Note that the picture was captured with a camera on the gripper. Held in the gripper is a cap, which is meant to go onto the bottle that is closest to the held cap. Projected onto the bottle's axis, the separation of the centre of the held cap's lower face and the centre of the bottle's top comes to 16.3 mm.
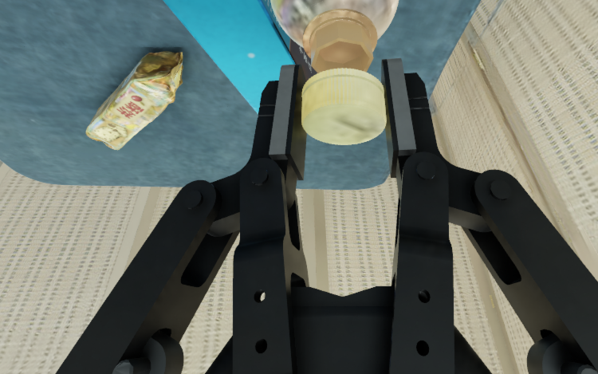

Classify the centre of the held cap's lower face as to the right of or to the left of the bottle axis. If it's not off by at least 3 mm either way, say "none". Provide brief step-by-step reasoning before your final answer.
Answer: Leading end at x=343, y=94, bottle at x=342, y=61
Gap along the axis ≈ 16.3 mm
Pushed straight on, it lands at x=340, y=62
Its miss has a component of 1.4 px to the left
Scale that way ≈ 2.49 px/mm
Offset = 1.4 / 2.49 = 0.6 mm
Final answer: none
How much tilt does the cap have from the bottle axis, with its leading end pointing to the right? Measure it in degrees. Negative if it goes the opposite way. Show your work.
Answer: Leading end at x=343, y=94
10 mm back along its center line: x=343, y=117
If it were straight, that would be at x=344, y=115
The difference has a component of 1.8 px to the left
At about 2.83 px/mm, that's 1.8 / 2.83 = 0.6 mm
Its tail end leans asin(0.6 / 10) = 3° that way, so its leading end points to the right
Final answer: +3
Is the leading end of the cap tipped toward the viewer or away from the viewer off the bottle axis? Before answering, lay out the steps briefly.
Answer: If it were straight, the cap would be seen about 50° from end-on
It's seen about 55° from end-on
Its tail end leans 55 - 50 = 5° away from the viewer, so its leading end points toward the viewer
Final answer: toward
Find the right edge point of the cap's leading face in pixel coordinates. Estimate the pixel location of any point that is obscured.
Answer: x=384, y=92
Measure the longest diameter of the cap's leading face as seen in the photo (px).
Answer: 82 px
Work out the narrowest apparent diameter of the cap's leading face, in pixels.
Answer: 48 px
